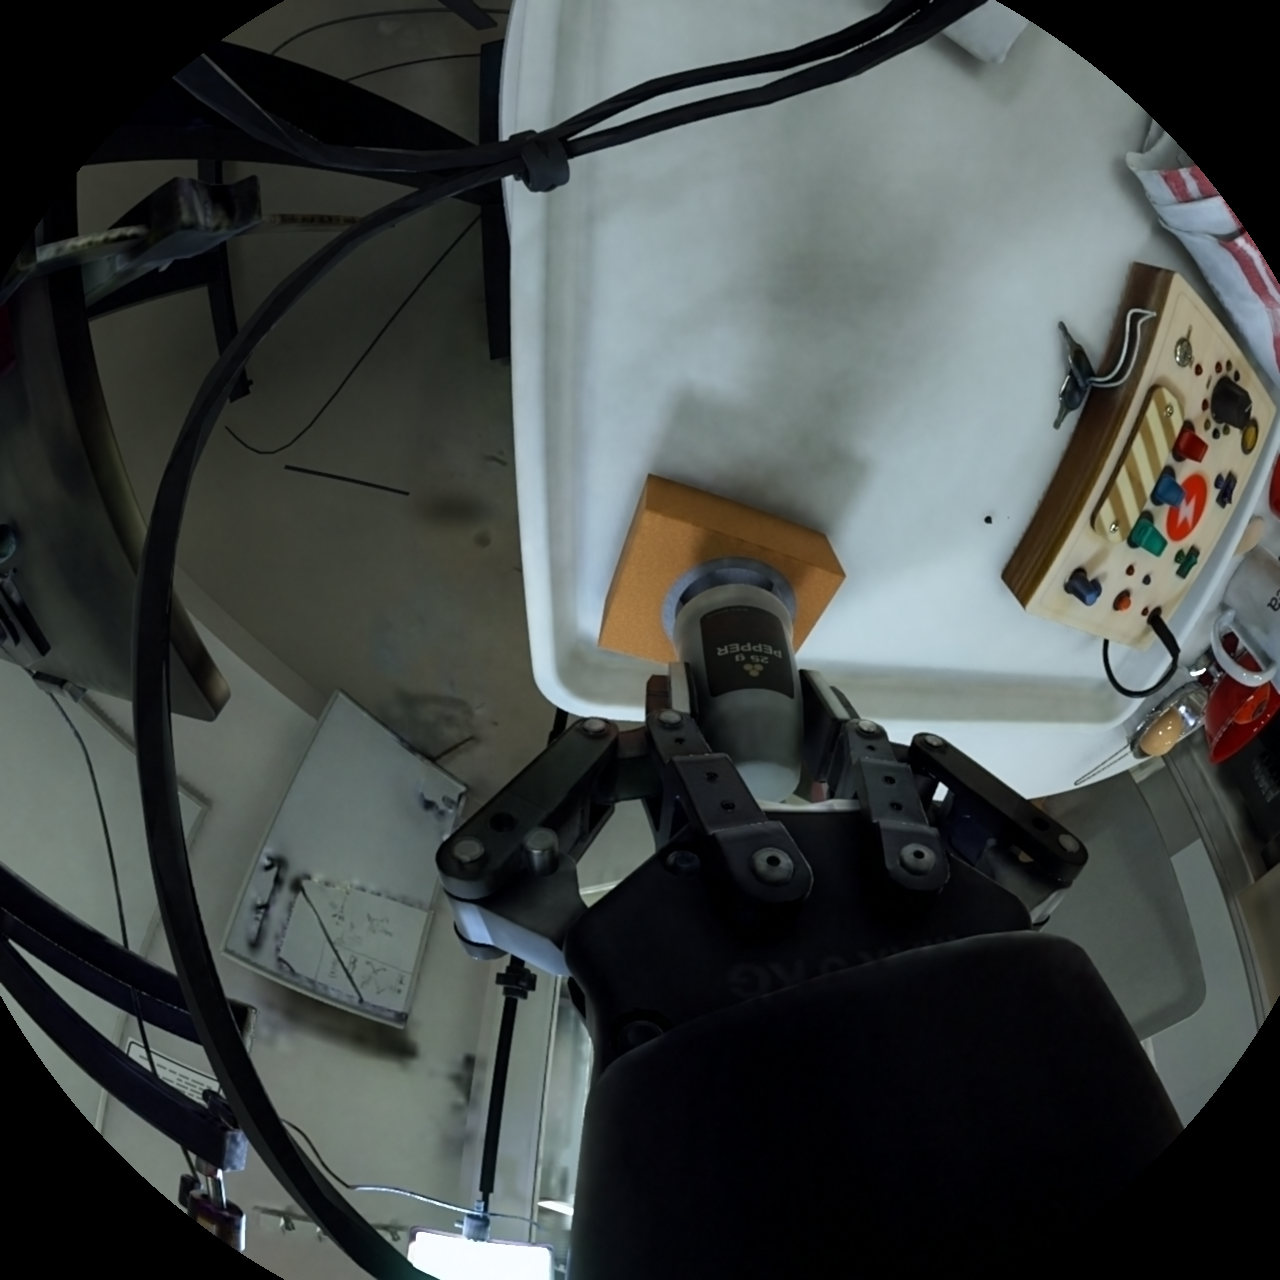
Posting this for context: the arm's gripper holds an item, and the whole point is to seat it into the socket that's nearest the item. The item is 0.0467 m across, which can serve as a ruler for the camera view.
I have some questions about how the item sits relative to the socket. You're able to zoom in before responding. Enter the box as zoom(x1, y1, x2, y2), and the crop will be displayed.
zoom(570, 460, 930, 820)
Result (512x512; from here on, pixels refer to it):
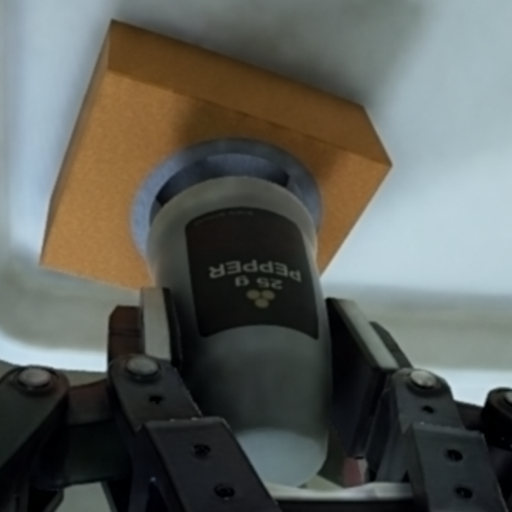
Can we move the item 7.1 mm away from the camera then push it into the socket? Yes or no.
Yes. It's already straight, so go ahead.
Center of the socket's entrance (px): x=227, y=220
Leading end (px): x=230, y=245
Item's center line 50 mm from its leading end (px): x=250, y=390
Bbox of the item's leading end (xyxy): [146, 175, 314, 306]
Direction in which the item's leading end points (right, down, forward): [0.05, -0.65, 0.76]
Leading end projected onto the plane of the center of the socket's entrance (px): x=224, y=202
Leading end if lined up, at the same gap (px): x=234, y=264
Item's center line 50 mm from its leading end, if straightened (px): x=250, y=390
